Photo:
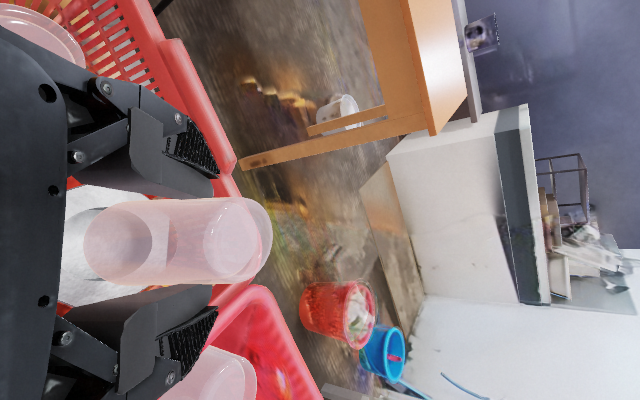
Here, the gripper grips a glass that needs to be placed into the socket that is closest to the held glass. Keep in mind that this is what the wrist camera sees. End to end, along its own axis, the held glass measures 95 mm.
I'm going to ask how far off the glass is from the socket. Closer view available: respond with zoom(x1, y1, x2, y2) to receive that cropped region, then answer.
zoom(0, 50, 330, 380)
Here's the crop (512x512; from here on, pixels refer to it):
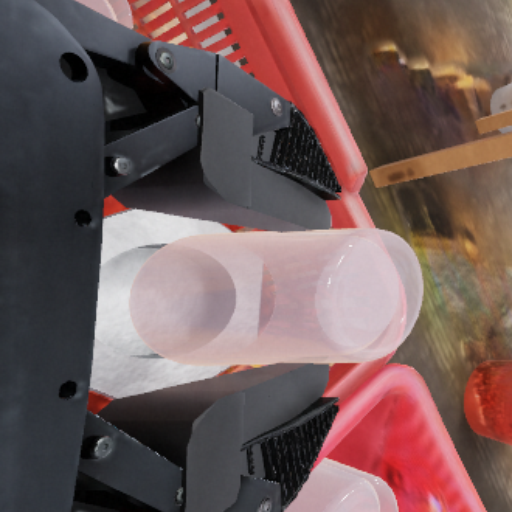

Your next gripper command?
Swing the glass's tail end 10° closer to the camera, pivoting on its leading end. Move the glass 3.3 mm farther from the camera. Then guide it straight in.
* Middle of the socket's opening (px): (167, 300)
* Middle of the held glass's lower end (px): (212, 298)
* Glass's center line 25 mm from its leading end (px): (251, 297)
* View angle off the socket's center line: 19°
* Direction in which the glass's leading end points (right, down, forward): [-0.90, 0.07, 0.43]
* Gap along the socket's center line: 57.8 mm
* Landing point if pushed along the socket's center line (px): (160, 299)
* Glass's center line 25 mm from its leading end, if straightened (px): (241, 297)
